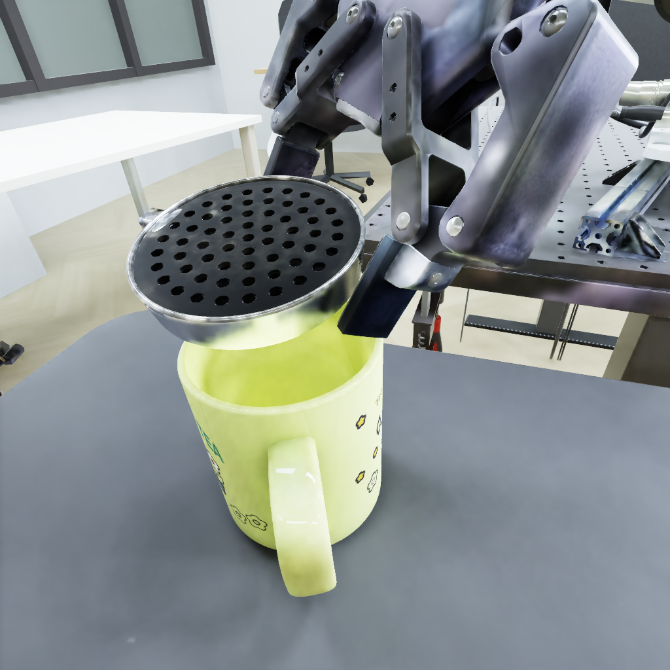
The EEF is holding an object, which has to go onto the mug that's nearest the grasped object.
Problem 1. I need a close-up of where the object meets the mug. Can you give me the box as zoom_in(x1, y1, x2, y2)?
zoom_in(80, 120, 450, 490)
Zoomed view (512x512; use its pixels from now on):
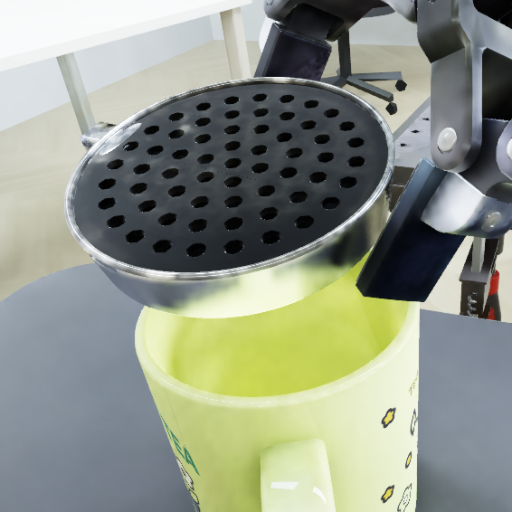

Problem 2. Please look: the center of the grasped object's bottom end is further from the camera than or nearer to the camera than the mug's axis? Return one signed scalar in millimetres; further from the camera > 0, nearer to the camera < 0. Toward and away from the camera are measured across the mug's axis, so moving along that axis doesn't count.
13.4

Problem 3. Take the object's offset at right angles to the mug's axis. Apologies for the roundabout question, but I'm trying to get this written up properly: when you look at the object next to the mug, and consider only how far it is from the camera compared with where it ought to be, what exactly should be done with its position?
Move it closer to the camera

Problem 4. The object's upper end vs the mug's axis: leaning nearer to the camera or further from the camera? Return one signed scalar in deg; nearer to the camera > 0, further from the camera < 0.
11.4

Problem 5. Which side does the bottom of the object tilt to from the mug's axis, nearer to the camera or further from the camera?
Further

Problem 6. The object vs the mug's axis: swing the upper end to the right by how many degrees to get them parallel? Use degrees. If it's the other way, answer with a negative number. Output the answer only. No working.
4.2

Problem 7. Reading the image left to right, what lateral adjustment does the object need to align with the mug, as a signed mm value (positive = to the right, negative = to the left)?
+4.7 mm

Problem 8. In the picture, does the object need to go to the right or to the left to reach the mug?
It needs to go to the right.

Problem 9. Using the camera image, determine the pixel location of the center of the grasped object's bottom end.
(246,209)

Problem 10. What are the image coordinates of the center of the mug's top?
(278,302)

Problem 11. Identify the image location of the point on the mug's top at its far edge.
(265,234)

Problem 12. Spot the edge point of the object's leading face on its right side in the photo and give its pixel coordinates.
(387,180)

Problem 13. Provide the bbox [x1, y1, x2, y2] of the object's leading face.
[100, 129, 390, 320]

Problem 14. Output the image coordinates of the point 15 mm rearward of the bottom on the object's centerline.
(234,167)

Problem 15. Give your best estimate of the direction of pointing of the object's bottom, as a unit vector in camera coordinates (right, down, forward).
[0.09, 0.67, 0.74]

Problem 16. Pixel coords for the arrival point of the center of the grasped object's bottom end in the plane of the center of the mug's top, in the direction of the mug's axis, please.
(259,281)
